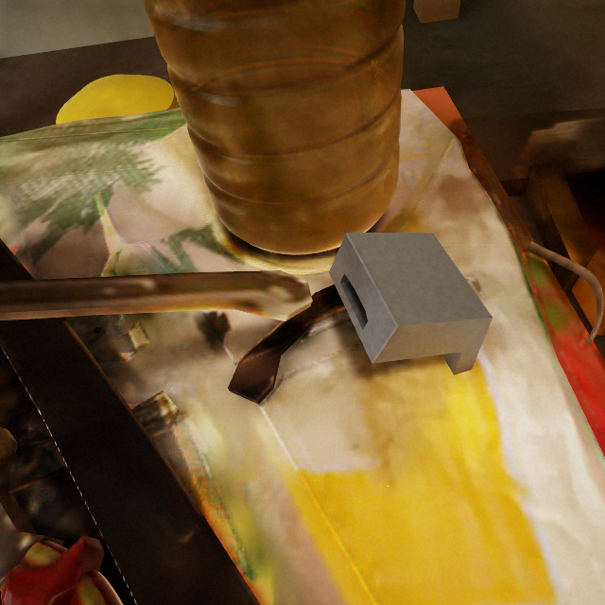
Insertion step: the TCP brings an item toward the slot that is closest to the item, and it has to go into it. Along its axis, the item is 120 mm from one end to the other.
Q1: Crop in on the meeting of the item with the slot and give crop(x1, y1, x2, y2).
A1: crop(60, 100, 410, 450)
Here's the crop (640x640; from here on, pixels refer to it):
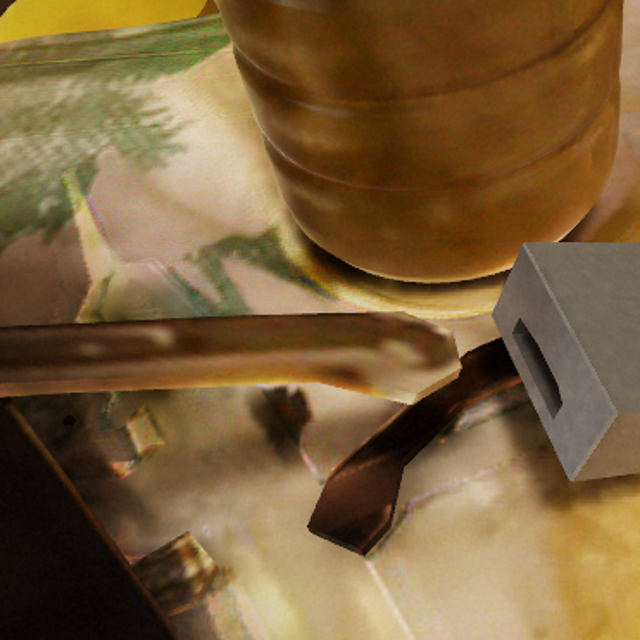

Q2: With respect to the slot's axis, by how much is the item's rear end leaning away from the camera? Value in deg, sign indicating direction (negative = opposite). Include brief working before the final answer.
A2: If it were straight, the item would be seen about 65° from end-on
It's seen about 65° from end-on
Its rear end leans 65 - 65 = 0°
Answer: 0

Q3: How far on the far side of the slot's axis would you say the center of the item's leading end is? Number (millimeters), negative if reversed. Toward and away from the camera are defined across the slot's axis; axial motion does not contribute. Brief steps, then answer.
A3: Leading end at (458, 352), slot at (537, 365)
Gap along the axis ≈ 14.2 mm
Pushed straight in, it lands at (535, 347)
Its miss has a component of 0.9 px away from the camera
Scale that way ≈ 3.02 px/mm
Offset = 0.9 / 3.02 = 0.3 mm
Answer: 0.3

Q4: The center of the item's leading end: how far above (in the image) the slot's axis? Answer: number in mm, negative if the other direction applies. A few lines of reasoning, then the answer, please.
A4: Leading end at (458, 352), slot at (537, 365)
Gap along the axis ≈ 14.2 mm
Pushed straight in, it lands at (535, 347)
Its miss has a component of 17.3 px up in the image
Scale that way ≈ 6.0 px/mm
Offset = 17.3 / 6.0 = 2.9 mm
Answer: 2.9
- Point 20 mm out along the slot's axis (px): (426, 372)
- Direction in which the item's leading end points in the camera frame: [0.91, -0.06, 0.41]
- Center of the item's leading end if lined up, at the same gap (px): (459, 370)
